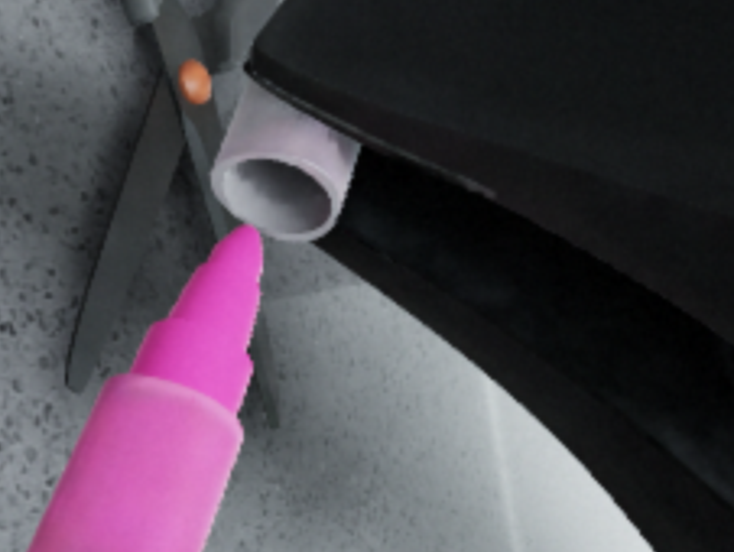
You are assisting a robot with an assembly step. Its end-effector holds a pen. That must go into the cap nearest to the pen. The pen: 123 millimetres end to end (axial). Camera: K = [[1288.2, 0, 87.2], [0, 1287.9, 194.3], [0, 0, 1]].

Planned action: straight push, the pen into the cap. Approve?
Yes. It's lined up and straight, so slide it straight in.
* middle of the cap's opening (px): [276, 197]
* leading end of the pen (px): [250, 228]
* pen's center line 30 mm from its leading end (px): [155, 458]
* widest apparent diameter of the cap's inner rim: 113 px
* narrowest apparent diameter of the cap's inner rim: 69 px
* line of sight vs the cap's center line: 52°
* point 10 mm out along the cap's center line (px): [251, 266]
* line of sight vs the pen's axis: 55°
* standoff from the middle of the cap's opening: 0.0040 m
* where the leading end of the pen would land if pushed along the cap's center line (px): [260, 201]
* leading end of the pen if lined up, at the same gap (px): [266, 224]
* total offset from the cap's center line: 0.0023 m
